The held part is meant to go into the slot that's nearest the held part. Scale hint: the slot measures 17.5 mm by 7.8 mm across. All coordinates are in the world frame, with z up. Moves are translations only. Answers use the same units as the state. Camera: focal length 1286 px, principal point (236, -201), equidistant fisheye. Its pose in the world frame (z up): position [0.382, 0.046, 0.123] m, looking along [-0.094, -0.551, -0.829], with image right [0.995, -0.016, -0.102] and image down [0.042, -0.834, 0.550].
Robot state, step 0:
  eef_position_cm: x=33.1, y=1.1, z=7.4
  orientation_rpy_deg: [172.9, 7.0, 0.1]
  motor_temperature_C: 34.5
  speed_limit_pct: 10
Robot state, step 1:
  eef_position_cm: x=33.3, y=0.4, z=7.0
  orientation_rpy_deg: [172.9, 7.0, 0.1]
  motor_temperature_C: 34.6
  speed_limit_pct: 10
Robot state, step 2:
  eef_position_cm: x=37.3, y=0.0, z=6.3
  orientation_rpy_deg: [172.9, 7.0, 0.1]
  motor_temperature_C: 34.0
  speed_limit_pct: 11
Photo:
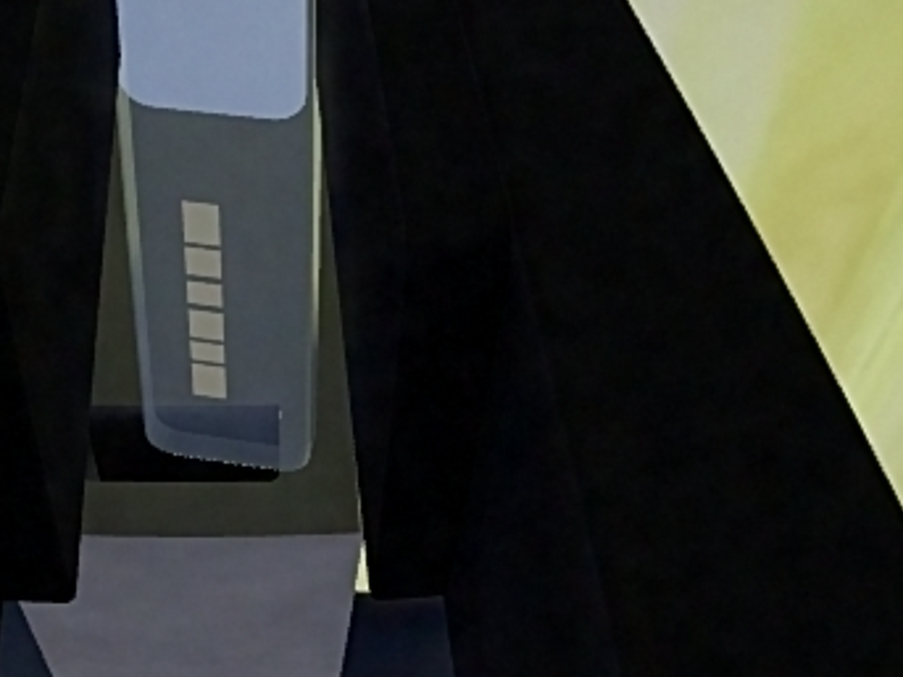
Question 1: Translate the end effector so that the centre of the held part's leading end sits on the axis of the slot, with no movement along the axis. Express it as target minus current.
x=-0.5, y=0.0, z=-0.7

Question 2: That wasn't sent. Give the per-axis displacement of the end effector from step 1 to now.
x=4.0, y=-0.4, z=-0.7

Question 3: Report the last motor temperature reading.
34.0 C
